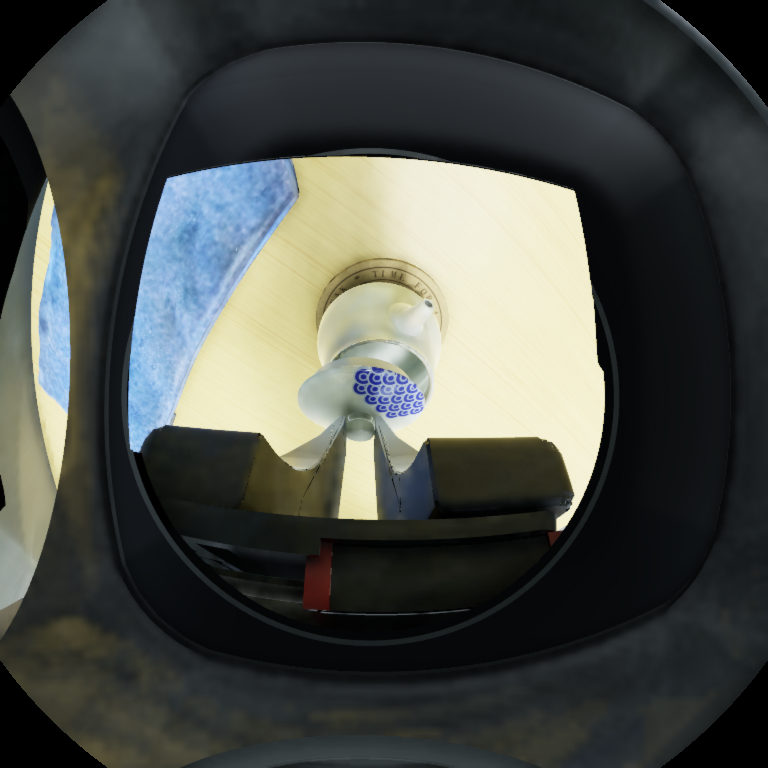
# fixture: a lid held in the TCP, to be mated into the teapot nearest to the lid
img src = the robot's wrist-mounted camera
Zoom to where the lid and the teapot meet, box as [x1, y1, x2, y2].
[240, 200, 500, 460]
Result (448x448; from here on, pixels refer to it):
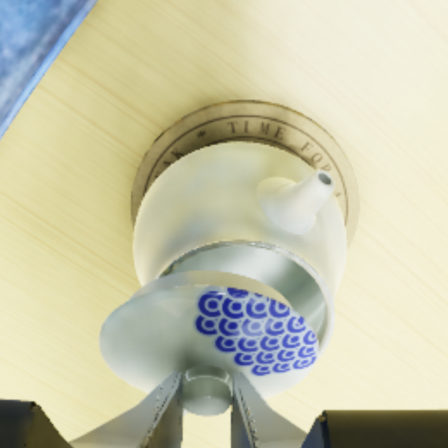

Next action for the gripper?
Swing the lid's rear end 18° toward the camera, pivoting on its leading end. Shift the lid 9.5 mm right and 9.3 mm away from the camera. Then push it straight in.
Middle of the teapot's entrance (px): (239, 324)
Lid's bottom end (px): (209, 323)
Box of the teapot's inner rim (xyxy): [151, 246, 327, 388]
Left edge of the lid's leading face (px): (124, 320)
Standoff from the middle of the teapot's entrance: 11.8 mm
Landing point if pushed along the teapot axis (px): (211, 300)
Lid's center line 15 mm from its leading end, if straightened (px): (207, 355)
